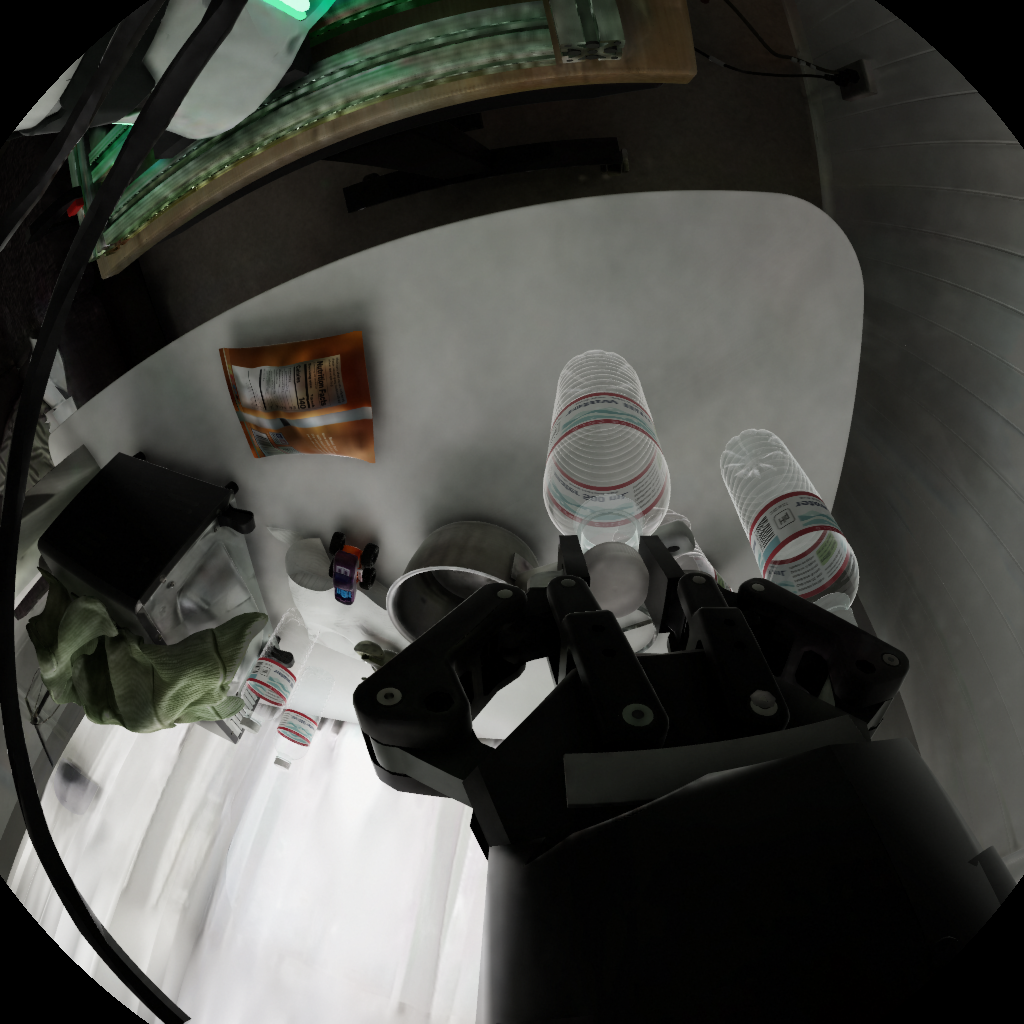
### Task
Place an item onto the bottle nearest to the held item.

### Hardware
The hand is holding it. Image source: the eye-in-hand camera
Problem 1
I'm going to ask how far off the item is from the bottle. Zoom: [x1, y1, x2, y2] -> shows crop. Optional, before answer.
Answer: [500, 480, 660, 640]
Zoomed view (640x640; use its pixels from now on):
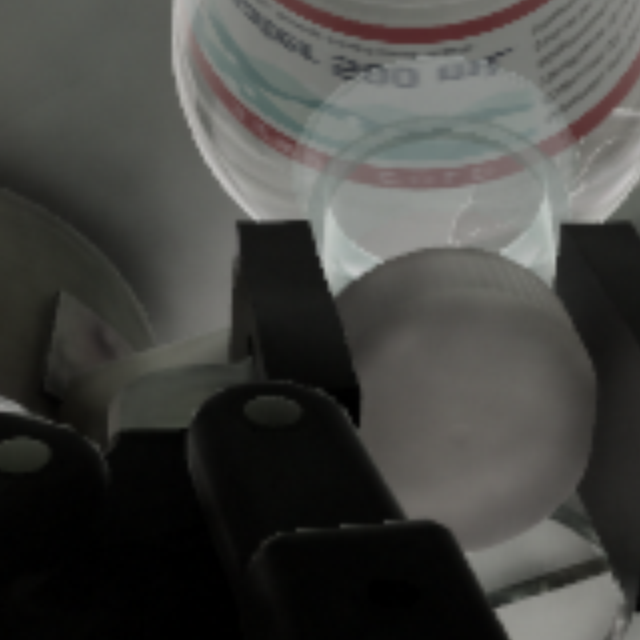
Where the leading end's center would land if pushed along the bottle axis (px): [432, 228]
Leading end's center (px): [439, 380]
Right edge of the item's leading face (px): [578, 361]
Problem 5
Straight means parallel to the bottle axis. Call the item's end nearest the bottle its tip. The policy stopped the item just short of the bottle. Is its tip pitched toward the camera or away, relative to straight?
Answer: Its tip is pitched away from the camera.
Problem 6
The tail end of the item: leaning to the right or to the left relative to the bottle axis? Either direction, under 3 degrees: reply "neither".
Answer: Right
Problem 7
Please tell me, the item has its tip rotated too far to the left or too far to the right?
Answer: Too far to the left.
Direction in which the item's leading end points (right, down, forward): [0.03, -0.31, 0.95]
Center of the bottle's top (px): [438, 229]
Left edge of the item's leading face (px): [296, 397]
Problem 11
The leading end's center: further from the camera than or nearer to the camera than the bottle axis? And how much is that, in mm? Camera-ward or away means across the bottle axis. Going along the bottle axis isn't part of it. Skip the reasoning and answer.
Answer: 0 mm
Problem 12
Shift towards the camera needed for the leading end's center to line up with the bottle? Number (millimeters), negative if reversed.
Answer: 0
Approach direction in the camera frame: [0.14, -0.61, 0.78]
